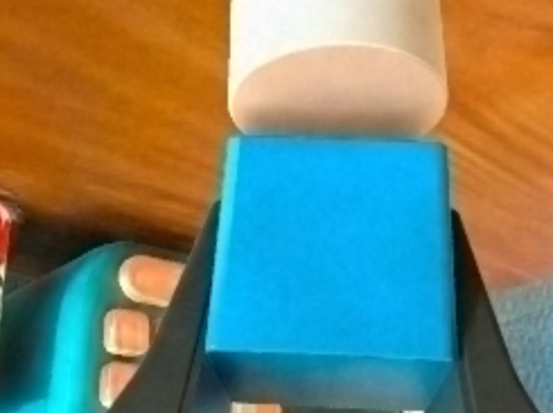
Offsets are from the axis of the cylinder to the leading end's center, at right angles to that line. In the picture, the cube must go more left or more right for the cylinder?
More right

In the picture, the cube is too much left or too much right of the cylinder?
Too much left

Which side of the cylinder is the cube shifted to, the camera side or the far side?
The far side, 15 mm.

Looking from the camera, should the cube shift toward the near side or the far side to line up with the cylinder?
Near side

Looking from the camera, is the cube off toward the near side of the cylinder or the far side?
Far side

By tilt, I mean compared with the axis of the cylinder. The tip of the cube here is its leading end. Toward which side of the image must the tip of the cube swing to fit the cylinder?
Left

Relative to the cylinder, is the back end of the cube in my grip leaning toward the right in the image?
No

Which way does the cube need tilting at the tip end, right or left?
Left
